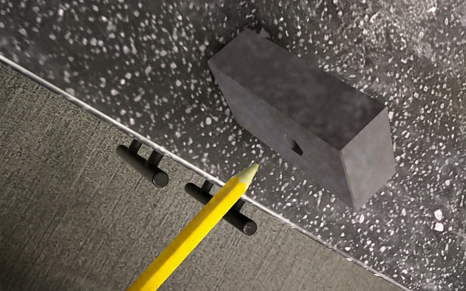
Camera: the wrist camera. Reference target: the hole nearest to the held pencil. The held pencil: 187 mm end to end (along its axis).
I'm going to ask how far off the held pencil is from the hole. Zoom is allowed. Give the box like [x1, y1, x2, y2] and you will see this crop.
[160, 80, 300, 220]
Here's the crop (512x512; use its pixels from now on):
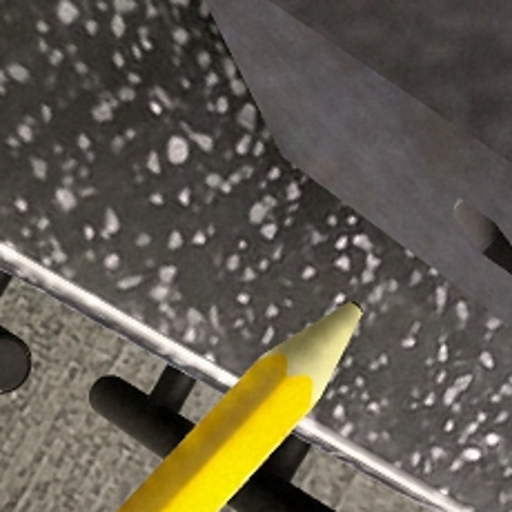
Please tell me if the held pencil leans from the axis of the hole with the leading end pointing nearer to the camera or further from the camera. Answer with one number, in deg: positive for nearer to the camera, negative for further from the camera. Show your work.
If it were straight, the held pencil would be seen about 78° from end-on
It's seen about 68° from end-on
Its back end leans 78 - 68 = 10° nearer to the camera, so its leading end points further from the camera
Answer: -10
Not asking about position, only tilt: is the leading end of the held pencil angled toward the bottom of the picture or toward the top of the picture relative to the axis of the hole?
Up
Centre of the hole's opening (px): [487, 238]
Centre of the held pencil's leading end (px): [357, 306]
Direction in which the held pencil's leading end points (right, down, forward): [0.64, -0.67, 0.37]
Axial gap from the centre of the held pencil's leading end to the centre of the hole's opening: 14.8 mm
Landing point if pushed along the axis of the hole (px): [462, 209]
